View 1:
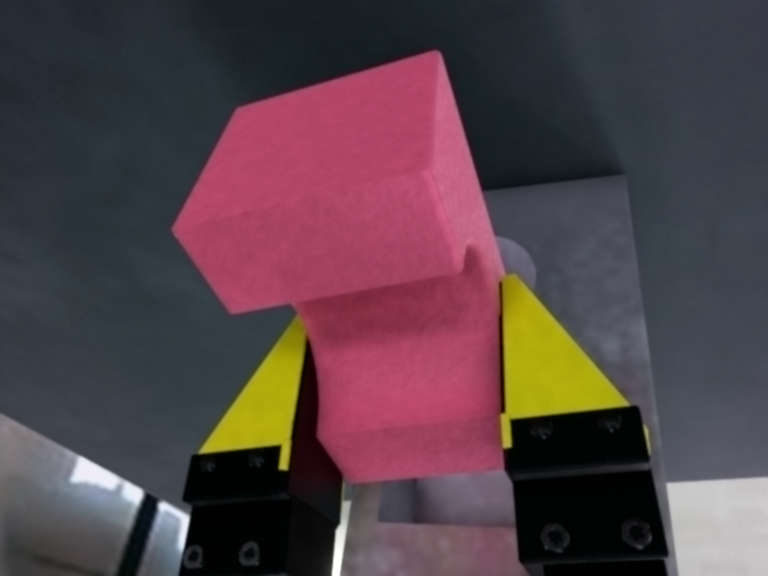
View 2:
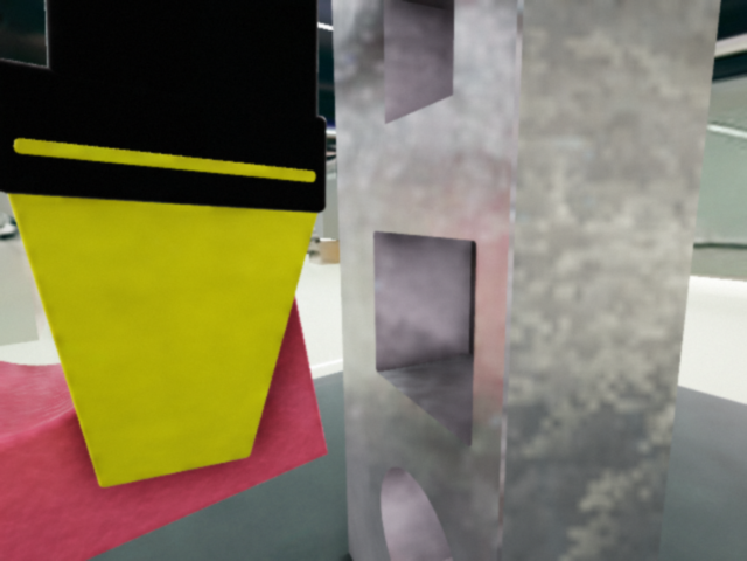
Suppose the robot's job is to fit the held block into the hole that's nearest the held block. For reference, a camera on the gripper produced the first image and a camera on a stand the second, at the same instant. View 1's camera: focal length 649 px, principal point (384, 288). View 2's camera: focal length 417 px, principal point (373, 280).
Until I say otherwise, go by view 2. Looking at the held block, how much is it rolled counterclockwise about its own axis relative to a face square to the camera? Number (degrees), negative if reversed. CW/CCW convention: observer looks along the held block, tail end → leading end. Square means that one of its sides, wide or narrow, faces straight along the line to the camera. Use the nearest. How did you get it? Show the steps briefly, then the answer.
Across its leading end, its midline runs from (255, 236) to (293, 412)
Square to the camera, that would run from (251, 238) to (299, 417)
So it's rolled about 13° clockwise
Answer: -13
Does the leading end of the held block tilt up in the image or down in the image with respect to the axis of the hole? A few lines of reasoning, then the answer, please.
Leading end at (275, 327)
30 mm back along its center line: (109, 373)
If it were straight, that would be at (106, 349)
The difference has a component of 24.3 px down in the image
At about 5.67 px/mm, that's 24.3 / 5.67 = 4.3 mm
Its tail end leans asin(4.3 / 30) = 8° that way, so its leading end points up in the image
Answer: up
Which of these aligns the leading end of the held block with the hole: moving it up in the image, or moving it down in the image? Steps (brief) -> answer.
Leading end at (275, 327), hole at (414, 321)
Gap along the axis ≈ 32.9 mm
Pushed straight in, it lands at (412, 309)
Its miss has a component of 12.1 px up in the image
Scale that way ≈ 4.19 px/mm
Offset = 12.1 / 4.19 = 2.9 mm
Answer: down
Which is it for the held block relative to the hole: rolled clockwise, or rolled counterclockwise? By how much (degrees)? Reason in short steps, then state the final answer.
Across its leading end, its midline runs from (255, 236) to (293, 412)
Matched to the hole, that would run from (257, 236) to (291, 410)
So it's rolled about 5° counterclockwise
Answer: 5 deg counterclockwise
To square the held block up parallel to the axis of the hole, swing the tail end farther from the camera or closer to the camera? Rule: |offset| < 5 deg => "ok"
ok
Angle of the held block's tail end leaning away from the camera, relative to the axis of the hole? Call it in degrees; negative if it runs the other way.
-1
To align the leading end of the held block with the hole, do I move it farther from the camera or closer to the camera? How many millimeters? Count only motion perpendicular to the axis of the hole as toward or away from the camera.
0.1 mm closer
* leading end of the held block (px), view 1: (439, 404)
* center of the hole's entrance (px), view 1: (463, 451)
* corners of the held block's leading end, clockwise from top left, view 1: (367, 356), (523, 332), (532, 467), (347, 483)
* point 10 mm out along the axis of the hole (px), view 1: (455, 436)
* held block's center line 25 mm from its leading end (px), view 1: (408, 336)
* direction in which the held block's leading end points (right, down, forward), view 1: [0.33, 0.70, 0.63]
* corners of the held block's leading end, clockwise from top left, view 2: (237, 239), (284, 231), (329, 455), (269, 385)
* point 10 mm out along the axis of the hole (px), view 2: (376, 326)
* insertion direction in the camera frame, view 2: [0.91, -0.09, 0.41]
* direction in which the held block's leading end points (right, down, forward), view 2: [0.87, -0.22, 0.44]
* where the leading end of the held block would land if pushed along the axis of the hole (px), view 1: (465, 461)
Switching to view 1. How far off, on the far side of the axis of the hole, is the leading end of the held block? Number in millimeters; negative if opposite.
-2.8
